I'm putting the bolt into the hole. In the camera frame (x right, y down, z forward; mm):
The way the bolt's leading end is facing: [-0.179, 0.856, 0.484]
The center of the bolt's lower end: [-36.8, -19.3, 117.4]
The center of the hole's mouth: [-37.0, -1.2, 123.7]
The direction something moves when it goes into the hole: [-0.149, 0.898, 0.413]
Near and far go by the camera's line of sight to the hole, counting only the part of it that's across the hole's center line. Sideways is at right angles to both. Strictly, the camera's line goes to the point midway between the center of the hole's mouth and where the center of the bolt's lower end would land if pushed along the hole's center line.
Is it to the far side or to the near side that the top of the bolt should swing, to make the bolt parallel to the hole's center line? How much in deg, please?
far side, 5.0 degrees

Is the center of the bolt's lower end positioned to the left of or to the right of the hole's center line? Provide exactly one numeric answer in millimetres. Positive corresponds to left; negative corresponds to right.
2.1

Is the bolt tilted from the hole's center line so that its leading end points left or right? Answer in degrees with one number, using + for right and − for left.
-0.5

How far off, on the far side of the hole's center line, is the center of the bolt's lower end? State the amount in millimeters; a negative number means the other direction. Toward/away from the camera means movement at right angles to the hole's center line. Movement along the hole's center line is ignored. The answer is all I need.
2.5
